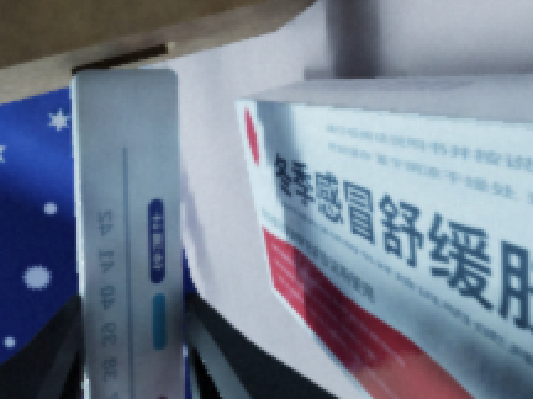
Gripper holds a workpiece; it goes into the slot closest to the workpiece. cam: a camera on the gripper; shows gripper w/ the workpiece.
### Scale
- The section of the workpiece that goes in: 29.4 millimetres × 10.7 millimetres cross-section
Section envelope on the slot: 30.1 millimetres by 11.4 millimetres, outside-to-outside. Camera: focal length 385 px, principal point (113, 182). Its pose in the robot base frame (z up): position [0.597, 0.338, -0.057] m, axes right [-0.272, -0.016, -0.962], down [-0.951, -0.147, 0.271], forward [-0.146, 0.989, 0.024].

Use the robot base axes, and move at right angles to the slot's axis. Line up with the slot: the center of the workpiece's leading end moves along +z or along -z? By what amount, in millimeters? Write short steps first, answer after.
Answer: Move right ≈ 0.2 mm, along [0.01, -0.08, -1.00]
Move to the far side ≈ 3.4 mm, along [-0.10, 0.99, -0.08]
z: 0.2 × -1.0 + 3.4 × -0.08 = -0.5 mm
Answer: -z, 0.5 mm
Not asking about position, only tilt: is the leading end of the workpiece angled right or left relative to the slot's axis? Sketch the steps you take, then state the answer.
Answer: Leading end at (124, 70)
50 mm back along its center line: (130, 248)
If it were straight, that would be at (173, 244)
The difference has a component of 42.7 px left
At about 3.54 px/mm, that's 42.7 / 3.54 = 12.1 mm
Its back end leans asin(12.1 / 50) = 14° that way, so its leading end points right
Answer: right
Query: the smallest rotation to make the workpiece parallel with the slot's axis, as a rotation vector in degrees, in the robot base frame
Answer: [1, -14, 3]
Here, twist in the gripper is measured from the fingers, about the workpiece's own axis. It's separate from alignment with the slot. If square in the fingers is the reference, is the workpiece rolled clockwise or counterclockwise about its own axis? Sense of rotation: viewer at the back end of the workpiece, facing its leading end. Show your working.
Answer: Across its leading end, its midline runs from (75, 69) to (170, 70)
Square in the fingers, that would run from (74, 72) to (174, 67)
So it's rolled about 19° clockwise
Answer: clockwise
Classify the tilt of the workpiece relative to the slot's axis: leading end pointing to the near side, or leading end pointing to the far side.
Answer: near side
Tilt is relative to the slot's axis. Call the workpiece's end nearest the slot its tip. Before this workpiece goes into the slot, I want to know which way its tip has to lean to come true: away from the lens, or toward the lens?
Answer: Away from the lens
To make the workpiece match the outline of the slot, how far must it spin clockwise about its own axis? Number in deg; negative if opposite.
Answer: -11
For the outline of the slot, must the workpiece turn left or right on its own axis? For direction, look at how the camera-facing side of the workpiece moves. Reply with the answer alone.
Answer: left
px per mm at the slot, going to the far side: 0.9
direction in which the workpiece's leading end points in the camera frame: [-0.04, -0.99, -0.11]
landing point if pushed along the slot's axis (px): (121, 57)
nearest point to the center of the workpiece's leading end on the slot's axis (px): (126, 72)
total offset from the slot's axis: 3.4 mm
